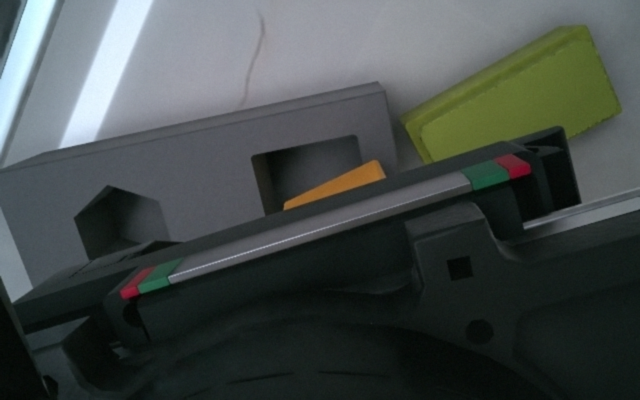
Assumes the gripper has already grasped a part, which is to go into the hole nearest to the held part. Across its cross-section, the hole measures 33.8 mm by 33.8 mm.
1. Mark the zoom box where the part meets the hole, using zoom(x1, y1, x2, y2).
zoom(170, 30, 540, 400)
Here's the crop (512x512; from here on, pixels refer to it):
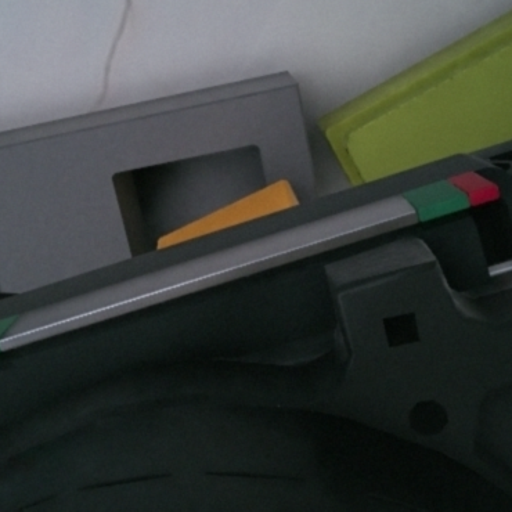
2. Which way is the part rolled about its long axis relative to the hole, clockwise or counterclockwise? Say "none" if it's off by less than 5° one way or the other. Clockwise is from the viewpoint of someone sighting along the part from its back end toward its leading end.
Counterclockwise
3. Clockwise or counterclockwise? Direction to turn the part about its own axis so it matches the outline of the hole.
Clockwise
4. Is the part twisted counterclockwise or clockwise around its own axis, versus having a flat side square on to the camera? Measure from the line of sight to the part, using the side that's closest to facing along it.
Counterclockwise
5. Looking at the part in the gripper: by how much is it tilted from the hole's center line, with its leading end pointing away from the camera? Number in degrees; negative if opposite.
-6.5
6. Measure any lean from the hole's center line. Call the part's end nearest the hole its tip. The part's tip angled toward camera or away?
toward
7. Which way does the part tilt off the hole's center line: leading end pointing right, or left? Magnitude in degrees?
1.8° left
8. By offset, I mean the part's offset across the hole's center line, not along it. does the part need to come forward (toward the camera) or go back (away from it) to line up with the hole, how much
forward, 7.0 mm
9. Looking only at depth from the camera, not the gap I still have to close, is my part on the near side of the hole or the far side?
It's on the far side.
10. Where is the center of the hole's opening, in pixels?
(199,230)
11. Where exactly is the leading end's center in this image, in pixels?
(251,267)
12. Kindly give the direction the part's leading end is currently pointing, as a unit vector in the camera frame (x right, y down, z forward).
[0.01, -0.40, 0.92]
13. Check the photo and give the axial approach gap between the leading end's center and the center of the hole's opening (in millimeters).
4.4
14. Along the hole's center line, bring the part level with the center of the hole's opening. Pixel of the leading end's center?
(251,260)
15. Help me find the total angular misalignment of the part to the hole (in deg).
6.7
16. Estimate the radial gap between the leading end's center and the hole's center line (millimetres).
14.0
